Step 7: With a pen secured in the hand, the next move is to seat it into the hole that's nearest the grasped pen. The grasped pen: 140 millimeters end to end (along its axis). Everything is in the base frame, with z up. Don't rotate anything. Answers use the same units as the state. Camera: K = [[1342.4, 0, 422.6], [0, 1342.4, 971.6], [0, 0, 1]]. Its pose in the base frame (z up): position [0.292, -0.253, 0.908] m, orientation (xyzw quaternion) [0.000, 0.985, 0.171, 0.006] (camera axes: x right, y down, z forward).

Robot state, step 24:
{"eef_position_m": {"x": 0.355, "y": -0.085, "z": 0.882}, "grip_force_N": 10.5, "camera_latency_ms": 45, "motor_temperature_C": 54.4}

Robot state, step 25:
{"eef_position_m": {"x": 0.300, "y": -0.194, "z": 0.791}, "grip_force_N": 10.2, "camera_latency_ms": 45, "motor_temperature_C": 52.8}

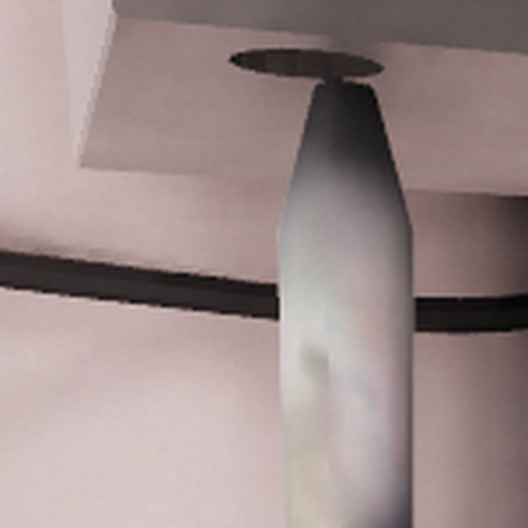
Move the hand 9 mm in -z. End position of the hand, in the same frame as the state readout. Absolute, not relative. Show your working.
Now at {"x": 0.300, "y": -0.194, "z": 0.791}
Move by {"x": 0.000, "y": 0.000, "z": -0.009}
x: 0.300 + 0.000 = 0.300
y: -0.194 + 0.000 = -0.194
z: 0.791 - 0.009 = 0.782
=> {"x": 0.300, "y": -0.194, "z": 0.782}
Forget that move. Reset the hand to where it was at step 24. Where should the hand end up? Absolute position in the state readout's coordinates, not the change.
{"x": 0.355, "y": -0.085, "z": 0.882}
